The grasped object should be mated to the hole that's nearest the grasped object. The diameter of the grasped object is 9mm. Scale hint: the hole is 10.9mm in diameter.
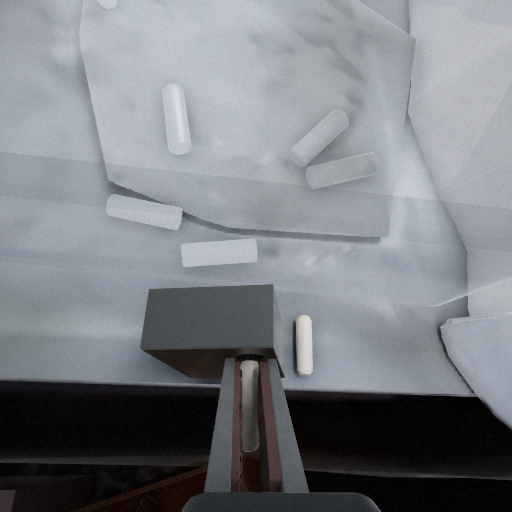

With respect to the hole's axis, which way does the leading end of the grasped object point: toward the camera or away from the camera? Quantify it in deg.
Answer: away, 0.7°
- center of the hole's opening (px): (250, 357)
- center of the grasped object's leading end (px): (249, 360)
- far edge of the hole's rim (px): (250, 359)
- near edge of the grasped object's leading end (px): (249, 358)
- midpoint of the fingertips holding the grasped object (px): (249, 383)
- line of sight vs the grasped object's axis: 77.8°
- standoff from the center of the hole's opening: 0.0012 m
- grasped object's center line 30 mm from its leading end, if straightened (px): (247, 442)
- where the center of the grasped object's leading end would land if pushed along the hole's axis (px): (249, 357)
